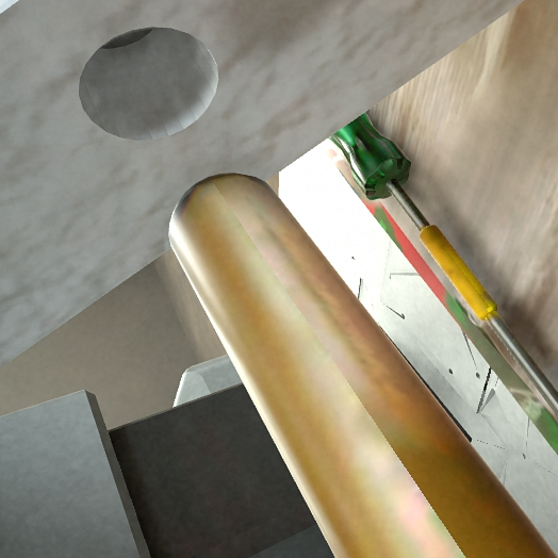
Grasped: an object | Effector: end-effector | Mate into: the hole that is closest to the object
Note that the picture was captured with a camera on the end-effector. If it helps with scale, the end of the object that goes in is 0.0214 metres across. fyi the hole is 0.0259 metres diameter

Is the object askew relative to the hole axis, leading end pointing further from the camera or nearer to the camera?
Further

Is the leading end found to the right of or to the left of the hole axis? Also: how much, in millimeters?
0.8 mm right

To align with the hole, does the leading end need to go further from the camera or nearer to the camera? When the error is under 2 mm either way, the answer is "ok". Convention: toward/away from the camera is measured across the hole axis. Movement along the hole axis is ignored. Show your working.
Leading end at (219, 211), hole at (152, 87)
Gap along the axis ≈ 26.5 mm
Pushed straight in, it lands at (172, 118)
Its miss has a component of 36.5 px further from the camera
Scale that way ≈ 4.01 px/mm
Offset = 36.5 / 4.01 = 9.1 mm
Answer: Nearer

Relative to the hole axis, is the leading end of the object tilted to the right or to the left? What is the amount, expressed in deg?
4 deg left
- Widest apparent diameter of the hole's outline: 141 px
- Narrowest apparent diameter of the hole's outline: 111 px
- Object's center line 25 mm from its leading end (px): (277, 303)
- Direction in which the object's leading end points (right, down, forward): [-0.54, -0.63, 0.55]
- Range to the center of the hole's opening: 13.8 cm
